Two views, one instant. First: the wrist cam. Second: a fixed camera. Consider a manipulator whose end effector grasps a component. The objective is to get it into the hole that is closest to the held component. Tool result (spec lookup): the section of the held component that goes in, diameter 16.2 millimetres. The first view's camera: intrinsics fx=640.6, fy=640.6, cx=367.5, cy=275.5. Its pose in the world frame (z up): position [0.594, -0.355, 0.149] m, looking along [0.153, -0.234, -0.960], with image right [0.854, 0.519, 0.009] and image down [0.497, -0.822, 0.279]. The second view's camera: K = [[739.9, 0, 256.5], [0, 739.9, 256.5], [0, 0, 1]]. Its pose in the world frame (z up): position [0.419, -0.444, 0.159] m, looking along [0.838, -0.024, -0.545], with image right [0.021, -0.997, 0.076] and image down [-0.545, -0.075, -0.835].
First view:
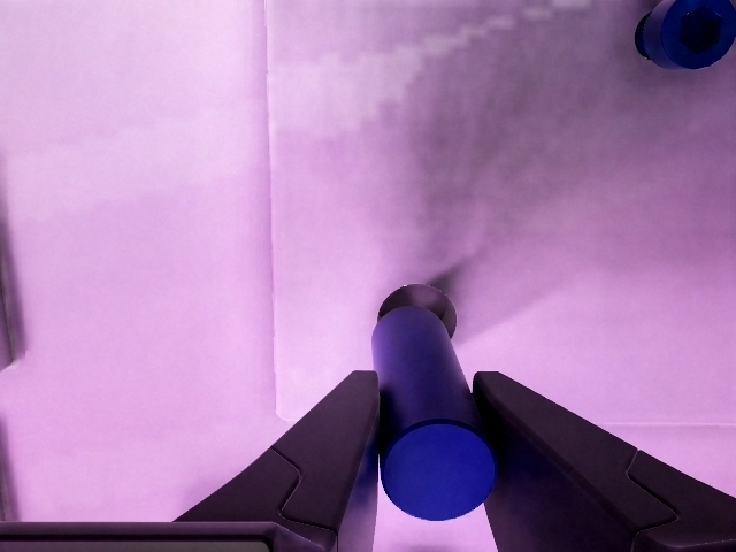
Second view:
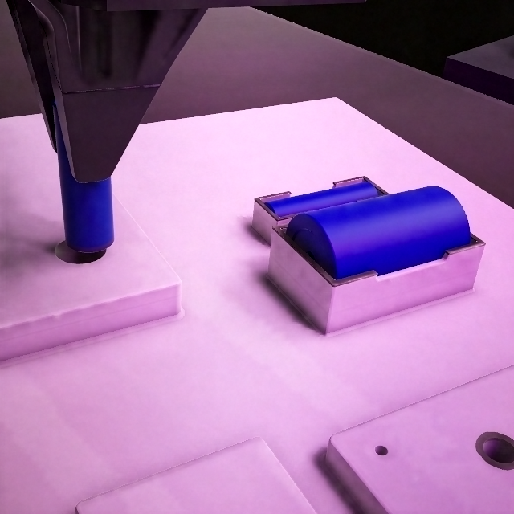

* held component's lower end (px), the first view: x=409, y=341
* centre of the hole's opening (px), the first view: x=417, y=321
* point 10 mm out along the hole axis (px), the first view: x=421, y=339
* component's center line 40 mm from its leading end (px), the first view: x=428, y=440
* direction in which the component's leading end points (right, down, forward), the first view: [-0.01, -0.27, 0.96]
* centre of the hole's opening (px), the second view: x=80, y=249
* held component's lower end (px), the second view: x=90, y=240
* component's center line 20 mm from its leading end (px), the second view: x=86, y=187
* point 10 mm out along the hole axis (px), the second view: x=79, y=224
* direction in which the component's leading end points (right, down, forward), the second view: [-0.07, 0.83, 0.55]
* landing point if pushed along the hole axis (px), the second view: x=90, y=250
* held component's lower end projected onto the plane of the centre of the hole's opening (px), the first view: x=408, y=334

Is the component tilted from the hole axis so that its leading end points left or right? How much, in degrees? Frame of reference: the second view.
0 deg

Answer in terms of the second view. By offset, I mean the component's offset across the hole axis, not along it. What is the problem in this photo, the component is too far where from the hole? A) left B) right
B

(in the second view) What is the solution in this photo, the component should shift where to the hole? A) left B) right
A

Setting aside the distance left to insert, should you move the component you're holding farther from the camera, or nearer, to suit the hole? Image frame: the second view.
Farther

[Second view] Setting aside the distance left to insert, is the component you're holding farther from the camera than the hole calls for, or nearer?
Nearer
